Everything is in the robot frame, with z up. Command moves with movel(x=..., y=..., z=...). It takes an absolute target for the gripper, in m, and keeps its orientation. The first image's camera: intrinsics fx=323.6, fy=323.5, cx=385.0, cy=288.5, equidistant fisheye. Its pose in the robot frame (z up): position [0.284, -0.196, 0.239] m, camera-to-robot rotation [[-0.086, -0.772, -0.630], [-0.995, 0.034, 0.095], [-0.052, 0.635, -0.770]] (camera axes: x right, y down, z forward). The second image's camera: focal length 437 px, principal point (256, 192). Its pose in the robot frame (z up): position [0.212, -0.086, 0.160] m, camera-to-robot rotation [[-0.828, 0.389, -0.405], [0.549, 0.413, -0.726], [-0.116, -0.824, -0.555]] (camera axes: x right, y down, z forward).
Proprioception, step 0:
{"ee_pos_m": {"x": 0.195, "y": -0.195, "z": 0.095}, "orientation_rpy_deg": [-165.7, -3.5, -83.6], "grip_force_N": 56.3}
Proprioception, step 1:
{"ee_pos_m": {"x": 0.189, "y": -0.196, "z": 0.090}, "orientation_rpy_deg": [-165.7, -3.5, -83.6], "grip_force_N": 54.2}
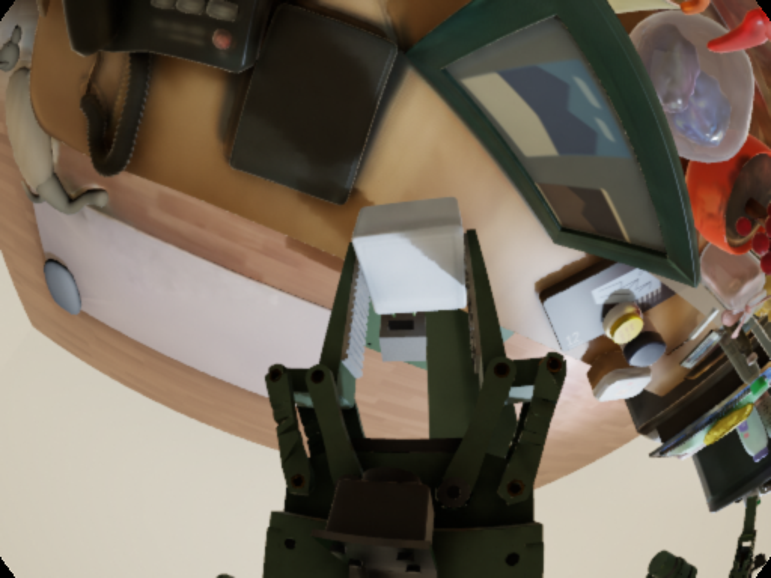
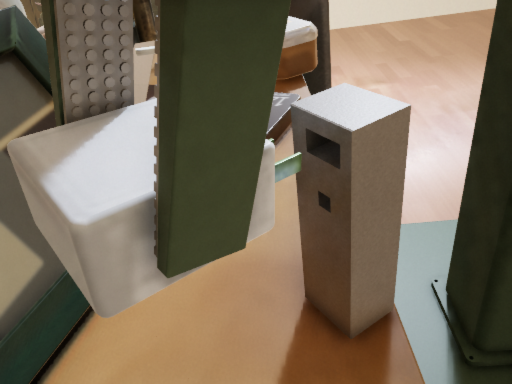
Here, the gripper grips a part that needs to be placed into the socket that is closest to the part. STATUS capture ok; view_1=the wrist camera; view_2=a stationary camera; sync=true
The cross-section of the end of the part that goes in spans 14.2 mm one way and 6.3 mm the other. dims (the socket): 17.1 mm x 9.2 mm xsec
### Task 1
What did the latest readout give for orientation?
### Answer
[-165.7, -3.5, -83.6]
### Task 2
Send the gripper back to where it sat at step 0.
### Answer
movel(x=0.195, y=-0.195, z=0.095)
